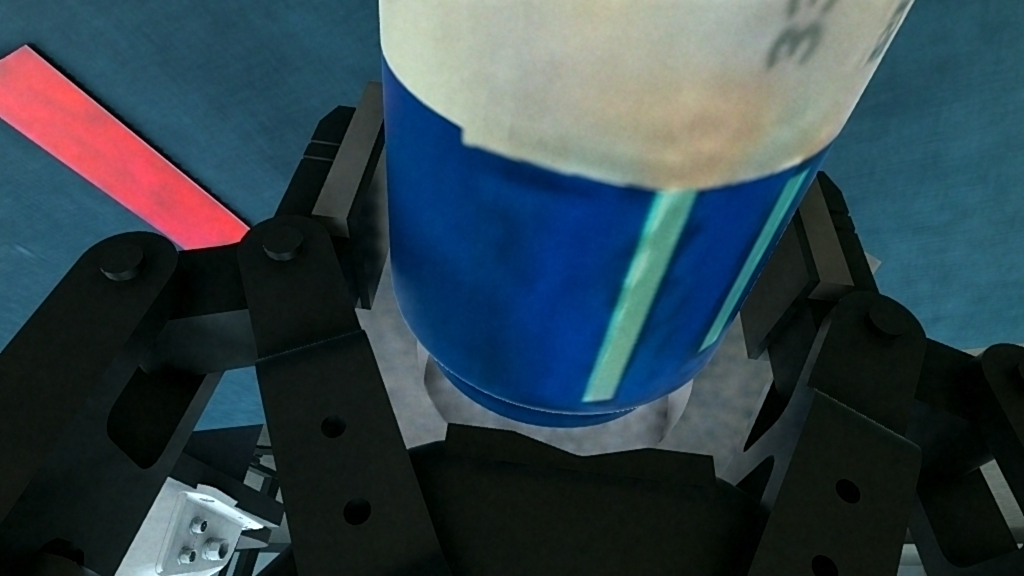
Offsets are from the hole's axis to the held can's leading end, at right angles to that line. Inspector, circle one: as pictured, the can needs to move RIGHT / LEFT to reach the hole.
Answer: Right
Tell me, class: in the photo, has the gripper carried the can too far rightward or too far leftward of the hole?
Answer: It has carried it too far leftward.
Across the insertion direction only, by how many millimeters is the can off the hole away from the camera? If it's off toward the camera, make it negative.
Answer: -5.7 mm
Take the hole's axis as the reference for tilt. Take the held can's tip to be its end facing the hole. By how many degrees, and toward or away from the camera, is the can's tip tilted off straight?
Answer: 11.2 degrees, toward the camera.
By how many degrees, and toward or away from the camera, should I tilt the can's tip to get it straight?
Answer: 11.2 degrees, away from the camera.
